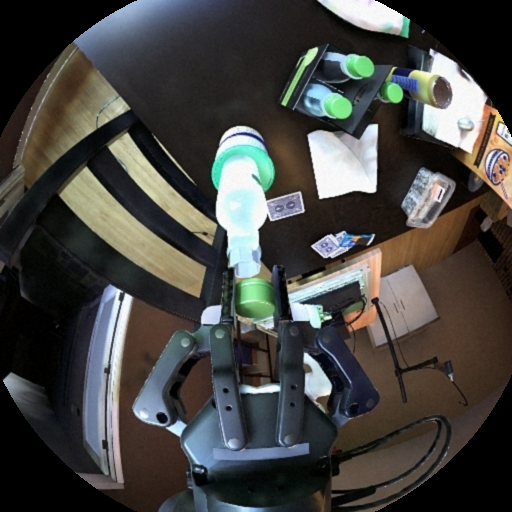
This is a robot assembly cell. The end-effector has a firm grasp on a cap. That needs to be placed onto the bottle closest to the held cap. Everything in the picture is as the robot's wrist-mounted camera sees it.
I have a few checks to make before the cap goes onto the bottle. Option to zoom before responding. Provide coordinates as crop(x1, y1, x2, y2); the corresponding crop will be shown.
crop(210, 230, 310, 330)
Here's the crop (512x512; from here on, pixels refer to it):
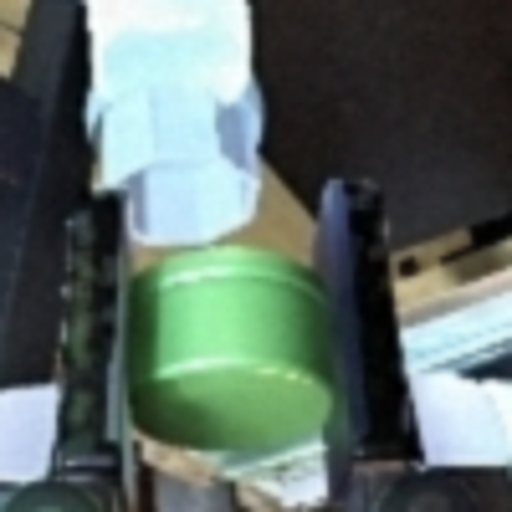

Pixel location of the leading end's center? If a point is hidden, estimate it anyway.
[226, 304]

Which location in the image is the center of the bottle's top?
[180, 201]

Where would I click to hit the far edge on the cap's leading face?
[228, 352]

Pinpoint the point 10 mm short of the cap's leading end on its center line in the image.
[228, 371]

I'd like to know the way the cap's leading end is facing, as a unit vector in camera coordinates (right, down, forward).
[-0.03, -0.76, 0.65]

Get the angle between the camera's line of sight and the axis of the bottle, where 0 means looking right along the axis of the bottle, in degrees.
54

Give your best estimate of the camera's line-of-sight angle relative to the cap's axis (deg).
60

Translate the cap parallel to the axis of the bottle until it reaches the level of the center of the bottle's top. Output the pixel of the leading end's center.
[218, 218]

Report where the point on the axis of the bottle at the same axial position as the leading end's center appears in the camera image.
[186, 288]

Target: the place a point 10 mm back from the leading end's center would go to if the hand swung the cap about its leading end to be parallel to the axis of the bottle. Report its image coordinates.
[232, 371]

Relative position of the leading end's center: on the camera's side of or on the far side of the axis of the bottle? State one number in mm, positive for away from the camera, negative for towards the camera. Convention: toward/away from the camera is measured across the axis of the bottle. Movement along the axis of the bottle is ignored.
4.9

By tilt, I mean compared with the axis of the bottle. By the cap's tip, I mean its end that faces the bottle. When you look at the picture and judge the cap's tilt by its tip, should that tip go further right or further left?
The tip should go further left.

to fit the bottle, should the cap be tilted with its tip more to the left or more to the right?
left

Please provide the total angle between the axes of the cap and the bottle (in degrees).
3
